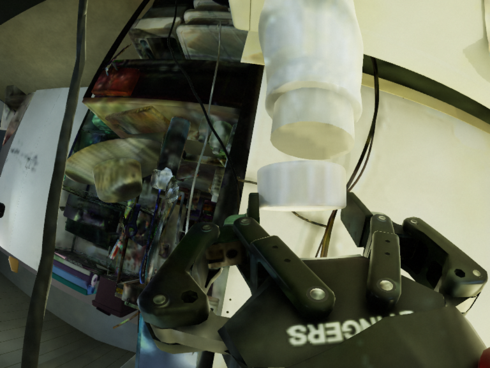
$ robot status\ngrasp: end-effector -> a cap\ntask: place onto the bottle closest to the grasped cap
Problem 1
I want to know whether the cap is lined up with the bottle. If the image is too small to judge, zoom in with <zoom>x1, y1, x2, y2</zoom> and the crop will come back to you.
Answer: <zoom>210, 80, 390, 260</zoom>
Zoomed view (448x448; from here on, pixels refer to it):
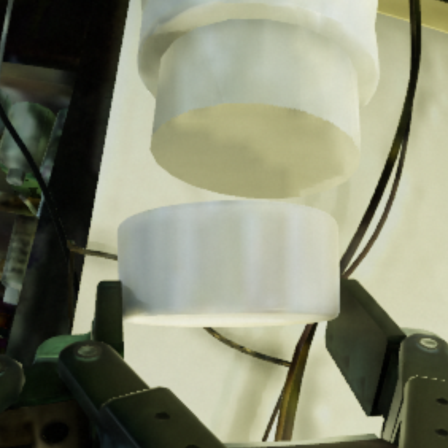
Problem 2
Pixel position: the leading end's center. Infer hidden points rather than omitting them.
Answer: x=227, y=226
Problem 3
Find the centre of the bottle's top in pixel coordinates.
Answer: x=255, y=158
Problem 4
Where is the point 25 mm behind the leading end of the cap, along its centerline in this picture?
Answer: x=229, y=315
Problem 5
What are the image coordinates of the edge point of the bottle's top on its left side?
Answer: x=150, y=151
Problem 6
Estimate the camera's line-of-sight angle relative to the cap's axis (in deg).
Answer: 78 degrees
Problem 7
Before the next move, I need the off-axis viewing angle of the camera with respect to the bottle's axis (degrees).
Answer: 64 degrees
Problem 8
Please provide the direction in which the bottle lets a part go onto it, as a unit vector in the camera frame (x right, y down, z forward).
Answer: [0.15, -0.95, 0.26]
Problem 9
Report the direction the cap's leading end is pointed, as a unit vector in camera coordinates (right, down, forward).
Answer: [0.01, -0.99, 0.16]
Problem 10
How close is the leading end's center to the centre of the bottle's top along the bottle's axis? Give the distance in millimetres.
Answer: 13.2 mm
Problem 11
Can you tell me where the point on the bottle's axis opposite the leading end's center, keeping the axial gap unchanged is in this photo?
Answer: x=252, y=205
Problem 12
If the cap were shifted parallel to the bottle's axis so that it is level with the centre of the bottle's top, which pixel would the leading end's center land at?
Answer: x=230, y=182
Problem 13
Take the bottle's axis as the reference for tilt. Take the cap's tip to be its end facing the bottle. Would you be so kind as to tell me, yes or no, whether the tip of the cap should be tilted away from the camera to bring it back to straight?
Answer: Yes
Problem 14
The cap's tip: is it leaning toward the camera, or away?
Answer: toward
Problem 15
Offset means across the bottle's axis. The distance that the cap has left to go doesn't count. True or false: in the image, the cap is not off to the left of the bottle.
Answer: False
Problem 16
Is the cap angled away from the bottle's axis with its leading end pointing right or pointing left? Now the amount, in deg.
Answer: Left, 6 degrees
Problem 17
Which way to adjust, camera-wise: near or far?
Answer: Near.
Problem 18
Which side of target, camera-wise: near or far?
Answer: Far.
